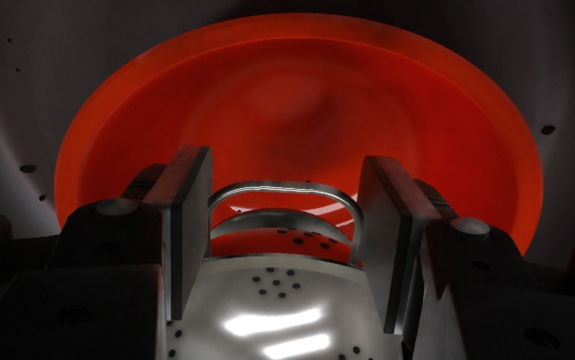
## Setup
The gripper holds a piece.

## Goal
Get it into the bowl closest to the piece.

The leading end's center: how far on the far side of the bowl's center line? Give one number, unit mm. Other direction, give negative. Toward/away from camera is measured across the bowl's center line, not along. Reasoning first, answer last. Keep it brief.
Leading end at (276, 267), bowl at (296, 242)
Gap along the axis ≈ 3.9 mm
Pushed straight in, it lands at (277, 258)
Its miss has a component of 16.3 px further from the camera
Scale that way ≈ 1.88 px/mm
Offset = 16.3 / 1.88 = 8.7 mm
So: +8.7

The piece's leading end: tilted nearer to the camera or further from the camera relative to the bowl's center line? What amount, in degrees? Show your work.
If it were straight, the piece would be seen about 51° from end-on
It's seen about 49° from end-on
Its rear end leans 51 - 49 = 2° nearer to the camera, so its leading end points further from the camera
So: 2° further

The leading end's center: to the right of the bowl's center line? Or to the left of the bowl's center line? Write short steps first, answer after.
Leading end at (276, 267), bowl at (296, 242)
Gap along the axis ≈ 3.9 mm
Pushed straight in, it lands at (277, 258)
Its miss has a component of 19.4 px to the left
Scale that way ≈ 2.84 px/mm
Offset = 19.4 / 2.84 = 6.8 mm
So: left
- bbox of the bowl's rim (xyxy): [68, 31, 528, 357]
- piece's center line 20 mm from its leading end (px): (275, 315)
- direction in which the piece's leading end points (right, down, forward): [0.01, -0.63, 0.78]
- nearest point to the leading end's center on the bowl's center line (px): (296, 251)
